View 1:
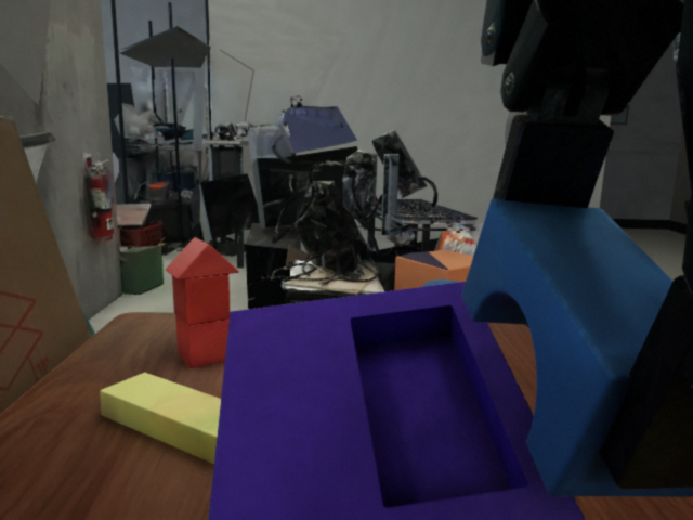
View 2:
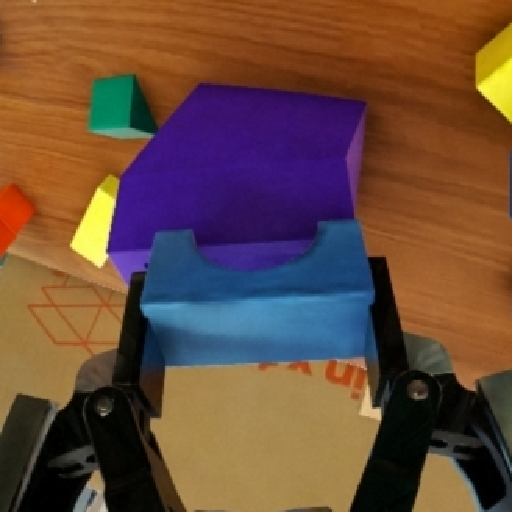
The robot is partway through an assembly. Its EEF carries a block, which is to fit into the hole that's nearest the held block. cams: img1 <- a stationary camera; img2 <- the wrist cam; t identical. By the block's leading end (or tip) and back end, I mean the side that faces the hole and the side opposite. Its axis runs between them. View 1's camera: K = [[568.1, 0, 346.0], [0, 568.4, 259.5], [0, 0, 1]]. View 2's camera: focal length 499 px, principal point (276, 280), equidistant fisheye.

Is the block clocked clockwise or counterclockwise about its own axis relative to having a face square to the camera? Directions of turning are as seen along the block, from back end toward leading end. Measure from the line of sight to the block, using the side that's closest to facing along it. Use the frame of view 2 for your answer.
Counterclockwise
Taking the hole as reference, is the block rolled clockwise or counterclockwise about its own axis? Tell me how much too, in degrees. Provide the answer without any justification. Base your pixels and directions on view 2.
1° clockwise
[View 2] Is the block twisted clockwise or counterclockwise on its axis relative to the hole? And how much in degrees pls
1° clockwise
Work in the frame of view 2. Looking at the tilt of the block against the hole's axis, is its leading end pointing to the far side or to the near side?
Far side
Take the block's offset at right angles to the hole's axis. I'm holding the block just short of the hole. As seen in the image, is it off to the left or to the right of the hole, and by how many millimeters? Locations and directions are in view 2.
To the right, 8.4 mm
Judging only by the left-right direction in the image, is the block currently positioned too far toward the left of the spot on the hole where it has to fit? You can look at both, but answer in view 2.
No
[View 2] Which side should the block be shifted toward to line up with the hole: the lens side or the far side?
the far side
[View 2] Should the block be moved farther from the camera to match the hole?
Yes
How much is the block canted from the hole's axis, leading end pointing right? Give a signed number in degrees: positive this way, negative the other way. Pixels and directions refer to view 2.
1
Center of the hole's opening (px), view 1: (424, 387)
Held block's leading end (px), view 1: (556, 378)
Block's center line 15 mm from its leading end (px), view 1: (580, 327)
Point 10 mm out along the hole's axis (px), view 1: (423, 357)
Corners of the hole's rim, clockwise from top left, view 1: (349, 318), (451, 304), (530, 486), (383, 508)
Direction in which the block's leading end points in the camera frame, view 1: [-0.14, 0.84, 0.53]
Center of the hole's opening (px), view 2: (235, 279)
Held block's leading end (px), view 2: (260, 259)
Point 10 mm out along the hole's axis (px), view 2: (234, 303)
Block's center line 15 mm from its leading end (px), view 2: (260, 295)
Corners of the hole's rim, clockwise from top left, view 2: (142, 263), (319, 251), (318, 294), (165, 303)
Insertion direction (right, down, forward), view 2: [-0.03, -0.86, 0.51]
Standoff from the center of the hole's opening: 9.6 mm
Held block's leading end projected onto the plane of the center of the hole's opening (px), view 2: (259, 233)
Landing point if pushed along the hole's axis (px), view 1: (551, 408)
